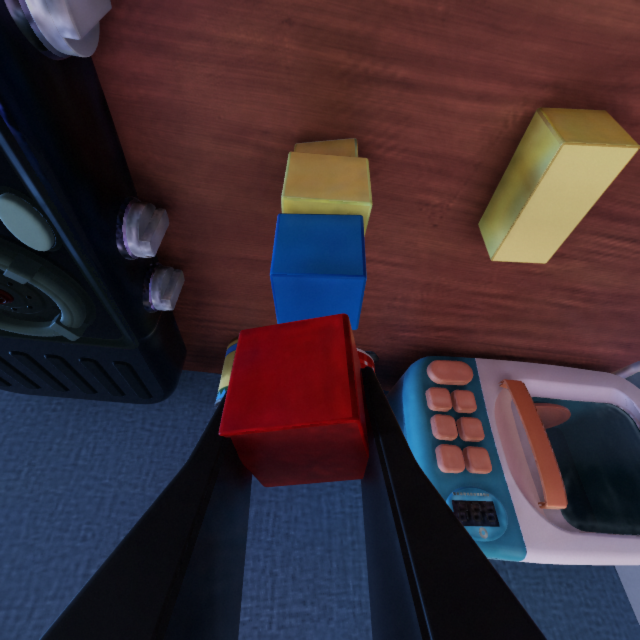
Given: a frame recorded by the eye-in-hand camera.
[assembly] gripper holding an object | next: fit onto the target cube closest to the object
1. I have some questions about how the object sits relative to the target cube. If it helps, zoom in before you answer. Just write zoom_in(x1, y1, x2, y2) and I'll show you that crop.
zoom_in(150, 210, 460, 520)
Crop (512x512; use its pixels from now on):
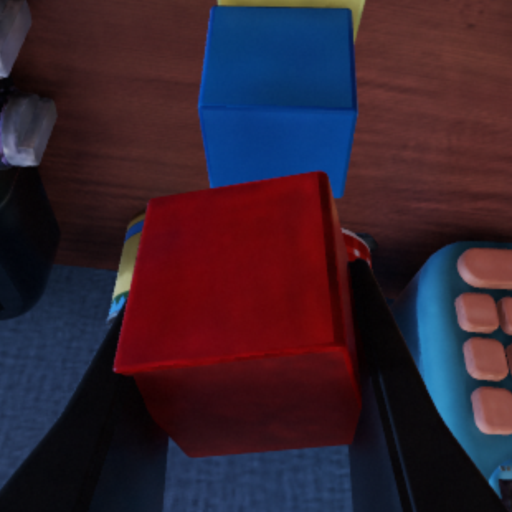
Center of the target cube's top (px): (277,158)
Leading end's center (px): (257,241)
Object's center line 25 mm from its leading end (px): (252,380)
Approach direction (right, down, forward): [0.04, -0.82, 0.57]
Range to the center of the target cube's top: 11.1 cm
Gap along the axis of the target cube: 21 mm
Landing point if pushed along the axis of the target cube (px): (263,147)
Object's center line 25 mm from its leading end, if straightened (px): (247,392)
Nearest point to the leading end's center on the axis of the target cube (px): (272,251)
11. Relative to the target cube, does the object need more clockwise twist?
Yes.
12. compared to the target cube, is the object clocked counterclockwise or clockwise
counterclockwise
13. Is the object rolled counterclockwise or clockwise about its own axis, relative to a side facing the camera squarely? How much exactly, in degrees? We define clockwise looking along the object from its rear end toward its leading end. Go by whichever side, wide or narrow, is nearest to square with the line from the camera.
Counterclockwise, 16°
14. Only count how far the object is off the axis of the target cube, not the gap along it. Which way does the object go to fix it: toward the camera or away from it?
Away from the camera, 3 mm.
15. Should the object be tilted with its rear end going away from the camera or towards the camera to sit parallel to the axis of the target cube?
Away
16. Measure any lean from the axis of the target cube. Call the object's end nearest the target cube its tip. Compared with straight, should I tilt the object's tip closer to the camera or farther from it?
Closer to the camera.
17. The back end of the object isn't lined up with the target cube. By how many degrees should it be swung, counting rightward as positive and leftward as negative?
-2°
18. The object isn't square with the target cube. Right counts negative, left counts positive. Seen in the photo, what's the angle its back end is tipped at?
-2°
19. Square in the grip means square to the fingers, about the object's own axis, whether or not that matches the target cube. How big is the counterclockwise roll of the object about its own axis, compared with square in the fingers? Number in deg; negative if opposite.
13
